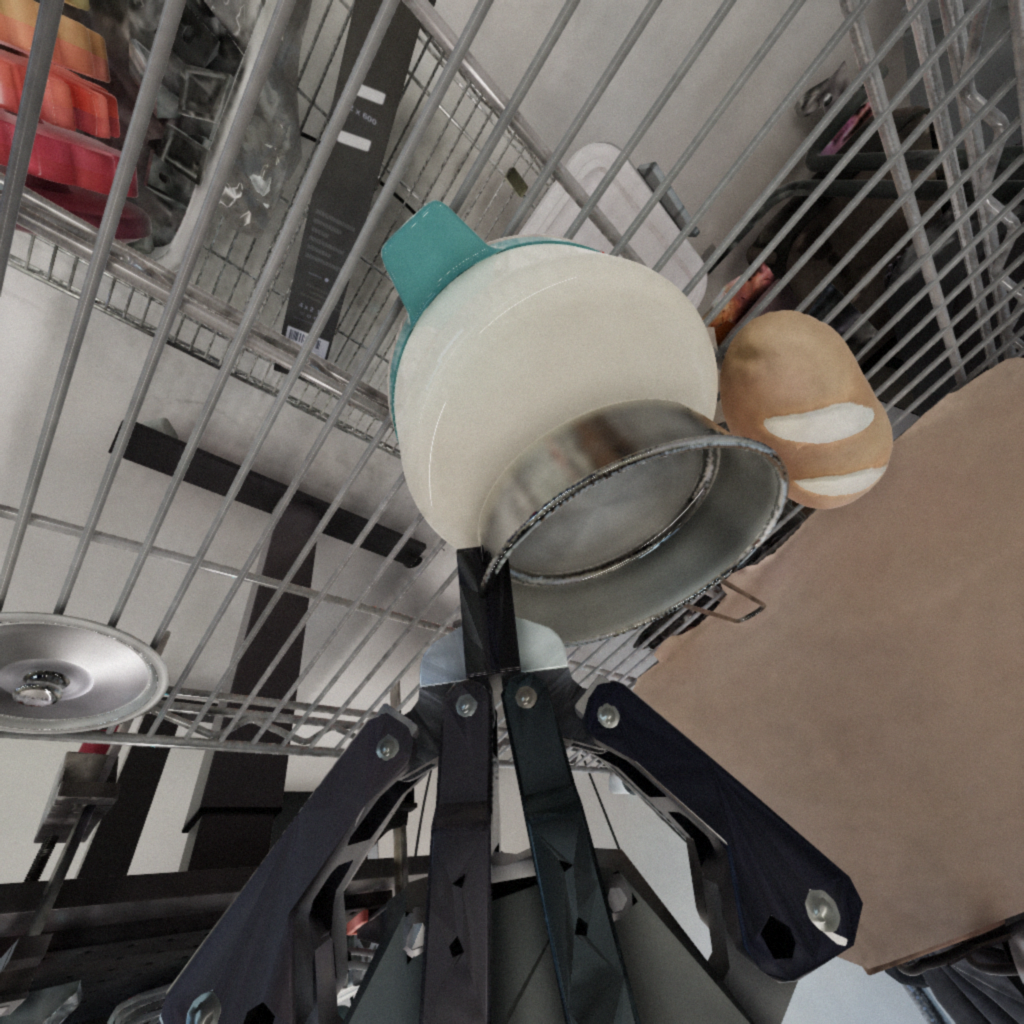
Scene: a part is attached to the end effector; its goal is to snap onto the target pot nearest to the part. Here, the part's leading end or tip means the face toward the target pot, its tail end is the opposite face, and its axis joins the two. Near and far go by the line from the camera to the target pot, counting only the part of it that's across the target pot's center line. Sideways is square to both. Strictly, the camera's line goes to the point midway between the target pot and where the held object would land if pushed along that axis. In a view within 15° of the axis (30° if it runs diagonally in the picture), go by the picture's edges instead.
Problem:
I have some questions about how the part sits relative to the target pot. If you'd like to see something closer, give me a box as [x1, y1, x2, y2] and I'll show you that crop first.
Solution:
[160, 120, 760, 720]
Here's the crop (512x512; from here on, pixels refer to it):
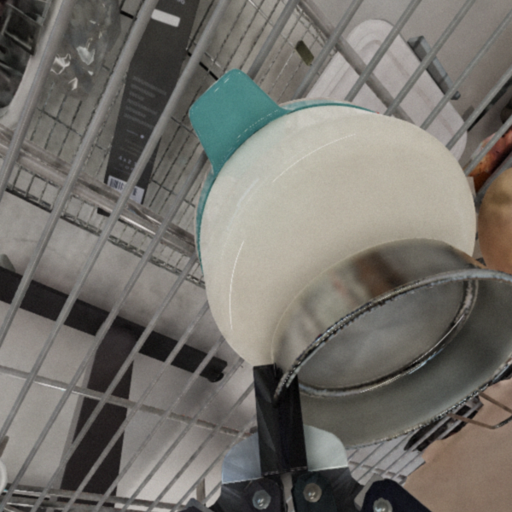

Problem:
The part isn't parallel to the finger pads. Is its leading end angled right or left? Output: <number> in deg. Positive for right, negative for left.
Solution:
-10

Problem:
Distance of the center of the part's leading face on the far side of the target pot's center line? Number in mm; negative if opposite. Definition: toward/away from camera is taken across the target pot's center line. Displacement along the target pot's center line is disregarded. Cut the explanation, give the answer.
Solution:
13

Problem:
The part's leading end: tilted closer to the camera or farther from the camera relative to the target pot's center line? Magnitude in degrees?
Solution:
10 deg closer
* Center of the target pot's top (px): (355, 285)
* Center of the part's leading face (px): (372, 327)
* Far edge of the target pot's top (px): (408, 352)
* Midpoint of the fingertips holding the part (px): (277, 375)
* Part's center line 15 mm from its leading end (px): (388, 354)
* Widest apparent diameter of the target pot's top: 275 px
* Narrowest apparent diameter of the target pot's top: 216 px
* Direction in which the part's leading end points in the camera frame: [-0.29, -0.72, 0.63]
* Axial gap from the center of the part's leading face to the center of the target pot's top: 13 mm
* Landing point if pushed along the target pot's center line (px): (360, 311)
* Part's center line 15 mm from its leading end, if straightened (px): (389, 349)
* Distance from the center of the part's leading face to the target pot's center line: 14 mm
